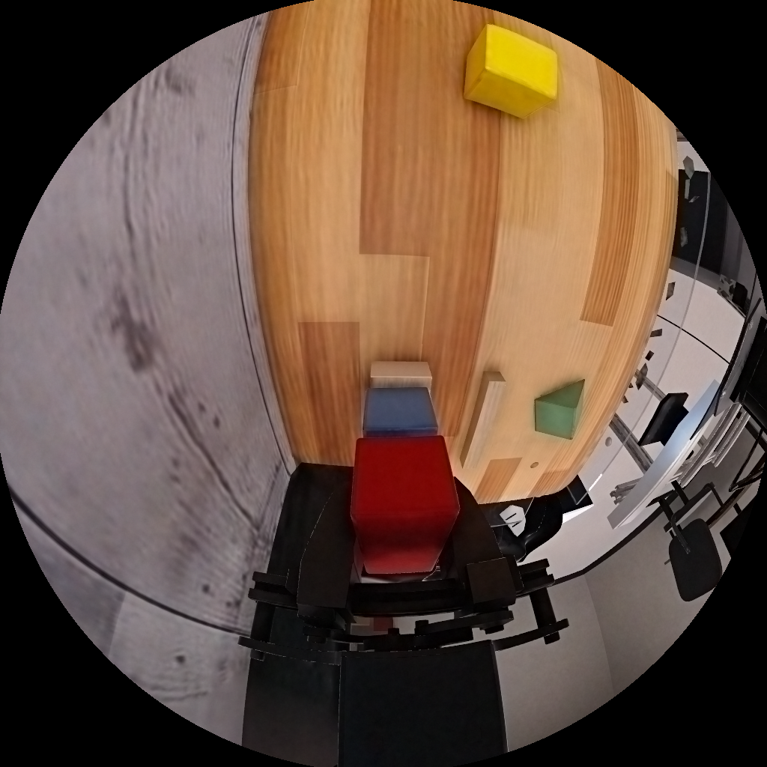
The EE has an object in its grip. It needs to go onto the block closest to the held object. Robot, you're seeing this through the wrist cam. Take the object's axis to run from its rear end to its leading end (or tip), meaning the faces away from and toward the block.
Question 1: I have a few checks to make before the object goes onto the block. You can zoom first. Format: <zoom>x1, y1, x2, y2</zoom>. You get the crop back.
<zoom>280, 350, 540, 610</zoom>
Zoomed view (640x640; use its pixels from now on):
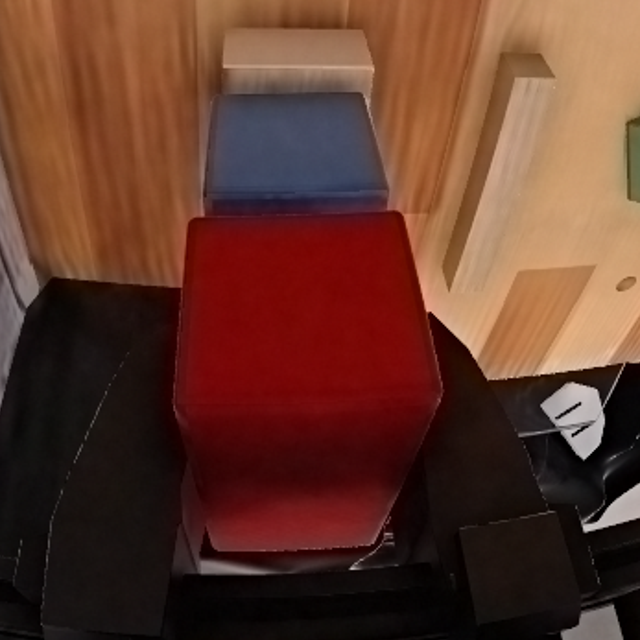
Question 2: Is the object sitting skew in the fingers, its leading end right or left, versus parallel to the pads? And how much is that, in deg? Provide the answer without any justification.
0.1° right
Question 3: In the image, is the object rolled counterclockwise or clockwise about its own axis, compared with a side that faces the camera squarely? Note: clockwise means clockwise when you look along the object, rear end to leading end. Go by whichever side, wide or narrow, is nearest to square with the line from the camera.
clockwise
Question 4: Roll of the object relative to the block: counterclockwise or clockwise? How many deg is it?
0.7° counterclockwise
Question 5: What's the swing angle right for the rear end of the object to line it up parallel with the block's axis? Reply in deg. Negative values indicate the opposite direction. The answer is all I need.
-0.3
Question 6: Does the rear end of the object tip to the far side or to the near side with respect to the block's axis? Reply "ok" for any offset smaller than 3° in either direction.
ok
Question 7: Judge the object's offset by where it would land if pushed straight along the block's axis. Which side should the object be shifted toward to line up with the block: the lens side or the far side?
the far side
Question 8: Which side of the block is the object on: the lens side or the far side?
the lens side
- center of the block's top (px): (290, 309)
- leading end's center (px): (291, 334)
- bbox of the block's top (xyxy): [196, 188, 394, 390]
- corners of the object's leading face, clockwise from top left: (186, 211), (404, 205), (360, 411), (214, 416)
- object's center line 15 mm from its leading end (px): (296, 411)
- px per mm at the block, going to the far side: 3.2
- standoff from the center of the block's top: 8 mm
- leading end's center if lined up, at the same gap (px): (292, 346)
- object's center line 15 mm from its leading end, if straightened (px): (295, 411)
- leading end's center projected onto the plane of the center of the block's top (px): (289, 297)
